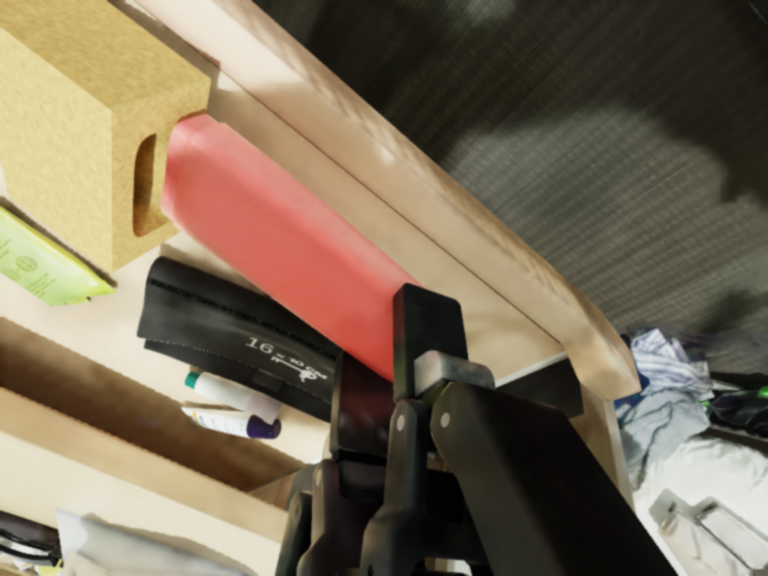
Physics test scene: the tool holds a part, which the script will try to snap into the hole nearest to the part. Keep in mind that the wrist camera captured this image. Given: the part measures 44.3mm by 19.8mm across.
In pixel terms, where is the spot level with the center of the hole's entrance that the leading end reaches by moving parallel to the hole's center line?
(179, 163)
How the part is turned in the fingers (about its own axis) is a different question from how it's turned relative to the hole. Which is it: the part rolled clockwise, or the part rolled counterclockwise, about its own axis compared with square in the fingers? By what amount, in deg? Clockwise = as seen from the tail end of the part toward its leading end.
1.1° counterclockwise
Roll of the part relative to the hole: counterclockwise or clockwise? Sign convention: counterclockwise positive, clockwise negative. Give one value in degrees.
-0.5
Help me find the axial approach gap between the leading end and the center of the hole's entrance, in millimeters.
2
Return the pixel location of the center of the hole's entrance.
(159, 184)
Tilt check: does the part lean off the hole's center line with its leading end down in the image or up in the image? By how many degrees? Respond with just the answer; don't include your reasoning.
0.5° up
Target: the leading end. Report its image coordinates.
(183, 166)
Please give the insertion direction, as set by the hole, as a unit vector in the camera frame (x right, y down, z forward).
[-0.80, -0.60, 0.02]
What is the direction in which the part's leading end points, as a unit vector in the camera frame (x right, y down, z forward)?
[-0.79, -0.61, 0.01]
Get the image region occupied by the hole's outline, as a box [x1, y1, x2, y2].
[132, 125, 187, 236]
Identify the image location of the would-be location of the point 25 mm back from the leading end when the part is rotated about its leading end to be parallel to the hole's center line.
(239, 208)
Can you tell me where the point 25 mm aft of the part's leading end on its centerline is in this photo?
(239, 209)
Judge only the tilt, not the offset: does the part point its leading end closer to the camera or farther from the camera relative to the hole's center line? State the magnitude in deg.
0.1° closer
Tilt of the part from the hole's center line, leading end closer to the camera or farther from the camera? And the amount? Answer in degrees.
0.1° closer
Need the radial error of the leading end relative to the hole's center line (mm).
10
